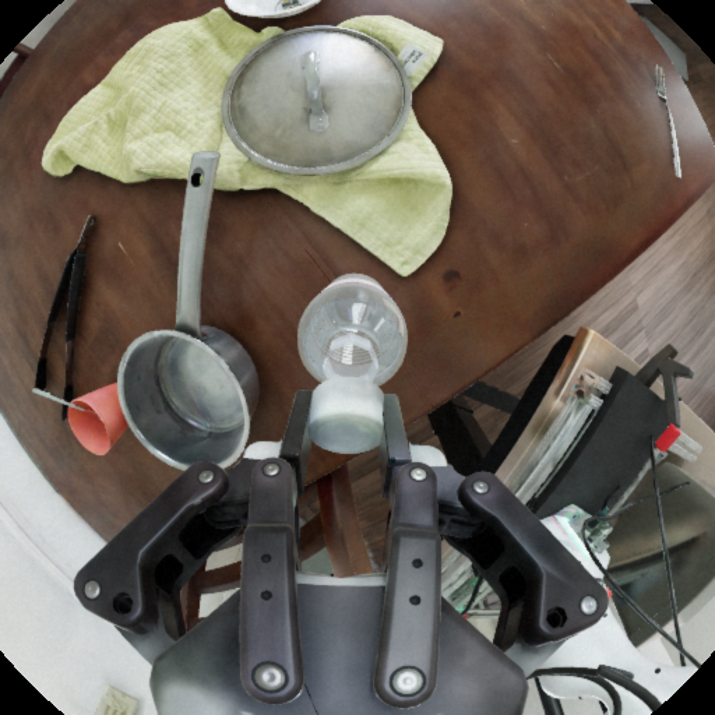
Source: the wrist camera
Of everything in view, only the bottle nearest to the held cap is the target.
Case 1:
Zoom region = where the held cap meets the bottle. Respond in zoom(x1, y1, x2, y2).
zoom(230, 300, 400, 470)
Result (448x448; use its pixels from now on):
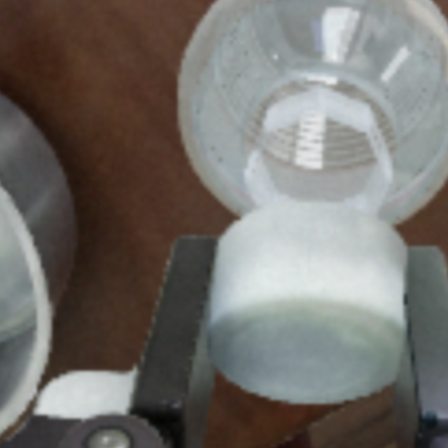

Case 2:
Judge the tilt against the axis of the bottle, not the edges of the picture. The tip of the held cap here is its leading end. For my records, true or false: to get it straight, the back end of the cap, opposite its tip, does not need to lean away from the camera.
True

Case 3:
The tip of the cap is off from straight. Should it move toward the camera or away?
away

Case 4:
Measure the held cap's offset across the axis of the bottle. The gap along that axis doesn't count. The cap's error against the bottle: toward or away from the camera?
Away

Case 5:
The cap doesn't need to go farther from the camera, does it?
No, it doesn't.

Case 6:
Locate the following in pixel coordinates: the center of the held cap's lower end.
[312, 266]

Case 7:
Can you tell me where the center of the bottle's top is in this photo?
[317, 177]

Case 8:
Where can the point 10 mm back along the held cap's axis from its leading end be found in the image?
[310, 318]

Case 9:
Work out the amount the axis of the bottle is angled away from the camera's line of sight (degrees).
20°

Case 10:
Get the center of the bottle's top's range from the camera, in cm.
13.9 cm

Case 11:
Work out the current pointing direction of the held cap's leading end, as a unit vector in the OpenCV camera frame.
[0.01, -0.68, 0.73]

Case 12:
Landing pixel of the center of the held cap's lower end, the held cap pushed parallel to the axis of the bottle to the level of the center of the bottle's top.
[315, 229]

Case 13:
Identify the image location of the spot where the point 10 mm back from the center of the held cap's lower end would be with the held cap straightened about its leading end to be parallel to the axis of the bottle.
[310, 296]
